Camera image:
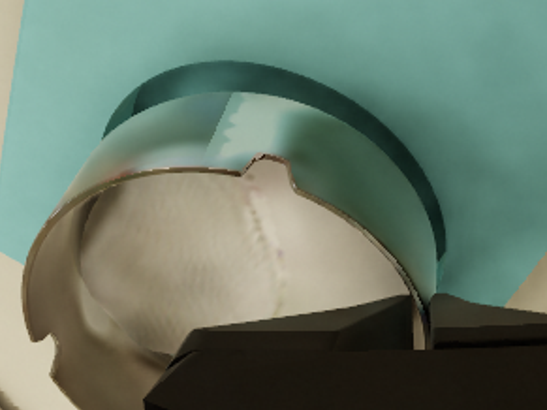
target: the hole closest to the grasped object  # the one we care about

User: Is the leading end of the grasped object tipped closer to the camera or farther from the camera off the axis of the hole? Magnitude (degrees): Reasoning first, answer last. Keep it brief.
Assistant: If it were straight, the grasped object would be seen about 47° from end-on
It's seen about 38° from end-on
Its rear end leans 47 - 38 = 9° closer to the camera, so its leading end points farther from the camera
So: Farther, 9°
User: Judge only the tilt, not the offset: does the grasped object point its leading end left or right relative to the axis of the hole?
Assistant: Left
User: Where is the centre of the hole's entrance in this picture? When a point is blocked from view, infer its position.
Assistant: (262, 223)
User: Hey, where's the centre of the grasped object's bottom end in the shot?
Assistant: (248, 255)
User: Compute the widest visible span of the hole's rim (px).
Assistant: 369 px
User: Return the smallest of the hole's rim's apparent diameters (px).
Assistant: 264 px
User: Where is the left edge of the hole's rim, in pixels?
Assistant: (103, 134)
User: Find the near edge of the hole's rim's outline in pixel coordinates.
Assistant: (335, 90)
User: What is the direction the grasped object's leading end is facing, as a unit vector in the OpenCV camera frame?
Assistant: [0.25, -0.45, 0.86]
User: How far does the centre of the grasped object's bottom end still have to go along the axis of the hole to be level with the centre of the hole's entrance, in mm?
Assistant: 10.2 mm
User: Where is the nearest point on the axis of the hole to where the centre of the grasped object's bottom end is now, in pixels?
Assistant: (246, 252)
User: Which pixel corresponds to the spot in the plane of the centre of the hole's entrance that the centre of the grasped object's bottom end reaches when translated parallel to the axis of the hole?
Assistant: (264, 226)
